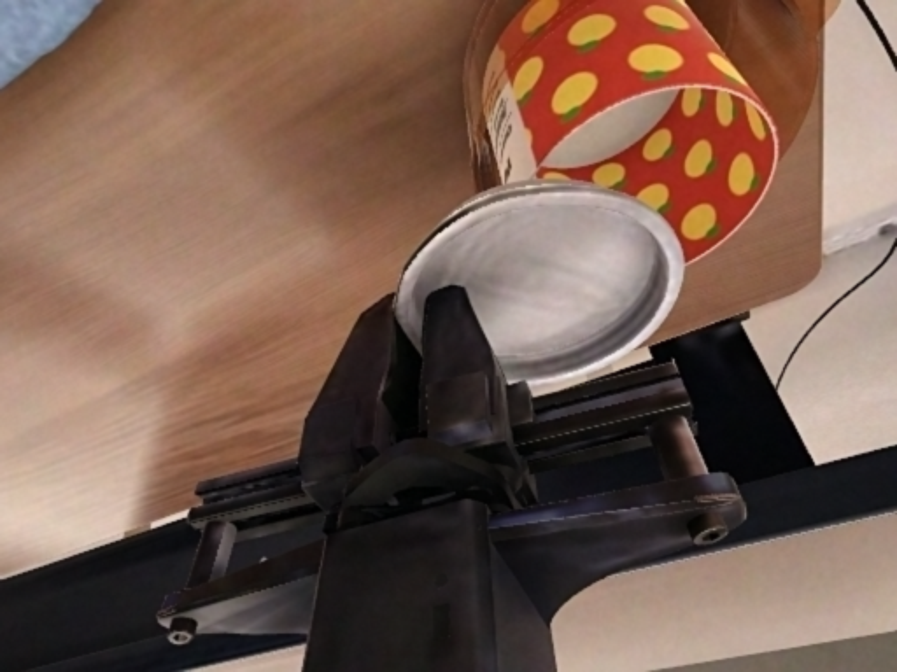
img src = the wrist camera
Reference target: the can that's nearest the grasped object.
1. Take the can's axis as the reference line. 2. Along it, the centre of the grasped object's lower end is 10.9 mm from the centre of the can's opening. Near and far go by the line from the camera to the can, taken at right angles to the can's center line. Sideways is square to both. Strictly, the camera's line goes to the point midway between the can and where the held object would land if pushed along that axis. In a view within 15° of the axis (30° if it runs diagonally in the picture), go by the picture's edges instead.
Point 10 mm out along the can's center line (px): [655, 233]
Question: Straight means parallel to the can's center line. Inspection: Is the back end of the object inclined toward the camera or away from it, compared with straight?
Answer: The back end is inclined 3° toward the camera.
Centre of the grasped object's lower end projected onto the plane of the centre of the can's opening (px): [522, 246]
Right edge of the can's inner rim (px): [775, 153]
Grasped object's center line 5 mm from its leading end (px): [534, 294]
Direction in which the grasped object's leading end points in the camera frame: [-0.08, -0.78, 0.62]
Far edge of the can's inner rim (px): [658, 276]
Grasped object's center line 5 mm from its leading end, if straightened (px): [535, 294]
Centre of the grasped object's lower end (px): [530, 278]
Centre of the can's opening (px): [642, 204]
